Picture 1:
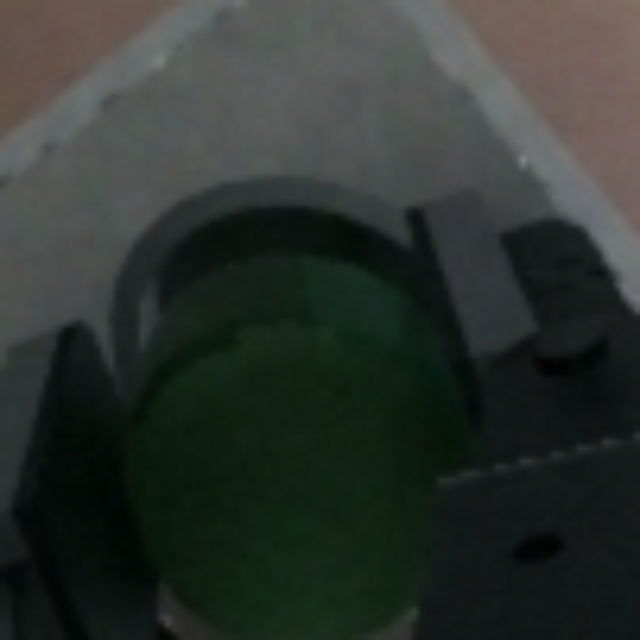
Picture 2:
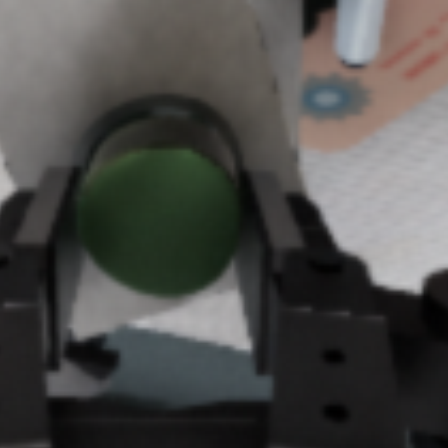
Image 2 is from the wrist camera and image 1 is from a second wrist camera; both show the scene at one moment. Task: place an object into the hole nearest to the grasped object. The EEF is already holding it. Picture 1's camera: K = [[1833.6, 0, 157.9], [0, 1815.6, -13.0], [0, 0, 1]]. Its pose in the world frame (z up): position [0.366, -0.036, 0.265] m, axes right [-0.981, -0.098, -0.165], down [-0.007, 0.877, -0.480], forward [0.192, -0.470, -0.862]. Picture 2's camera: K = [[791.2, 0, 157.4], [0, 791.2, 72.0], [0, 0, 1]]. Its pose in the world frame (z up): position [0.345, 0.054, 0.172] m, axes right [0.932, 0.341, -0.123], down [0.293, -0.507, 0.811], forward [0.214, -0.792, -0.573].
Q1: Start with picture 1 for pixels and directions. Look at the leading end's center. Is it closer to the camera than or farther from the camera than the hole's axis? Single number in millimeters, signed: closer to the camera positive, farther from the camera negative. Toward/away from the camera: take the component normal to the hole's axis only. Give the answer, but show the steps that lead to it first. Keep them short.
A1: Picture 1: leading end at [292, 403], hole at [295, 353]
Picture 2: leading end at [164, 183], hole at [158, 178]
Let g be the gap along the axis, d the offset away from picture 1's camera, and s the offset to the right in picture 1
s ≈ 0.4 mm
In picture 1 it looks 4.6 mm out along the axis: 0.42 g + 0.91 d = 4.6
In picture 2 it looks 1.3 mm out along the axis: 0.38 g - 0.71 d - 0.59 s = 1.3
Solving: g = 7.2 mm, d = 1.7 mm
Answer: -1.7

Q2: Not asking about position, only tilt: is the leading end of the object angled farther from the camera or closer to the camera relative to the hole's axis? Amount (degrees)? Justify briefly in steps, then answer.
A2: Leading end at [292, 403]
20 mm back along its center line: [298, 502]
If it were straight, that would be at [278, 513]
The difference has a component of 13.2 px closer to the camera
At about 10.92 px/mm, that's 13.2 / 10.92 = 1.2 mm
Its back end leans asin(1.2 / 20) = 3° that way, so its leading end points farther from the camera
Answer: Farther, 3°

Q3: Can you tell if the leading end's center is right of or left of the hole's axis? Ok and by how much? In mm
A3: Right, 0.4 mm
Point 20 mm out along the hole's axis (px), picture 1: [281, 451]
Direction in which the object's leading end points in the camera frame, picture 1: [0.05, -0.18, 0.98]
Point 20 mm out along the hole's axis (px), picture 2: [167, 218]
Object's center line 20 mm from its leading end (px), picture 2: [163, 228]
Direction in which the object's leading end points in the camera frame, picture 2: [0.01, -0.26, 0.96]
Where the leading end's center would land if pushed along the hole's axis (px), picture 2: [161, 170]
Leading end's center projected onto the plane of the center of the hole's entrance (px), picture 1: [297, 370]

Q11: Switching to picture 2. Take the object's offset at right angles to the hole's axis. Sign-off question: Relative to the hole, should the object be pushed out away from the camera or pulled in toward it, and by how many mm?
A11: Out away from the camera, 1.6 mm

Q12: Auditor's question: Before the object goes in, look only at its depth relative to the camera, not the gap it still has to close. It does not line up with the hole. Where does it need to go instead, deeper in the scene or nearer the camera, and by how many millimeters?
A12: Deeper in the scene, 1.6 mm
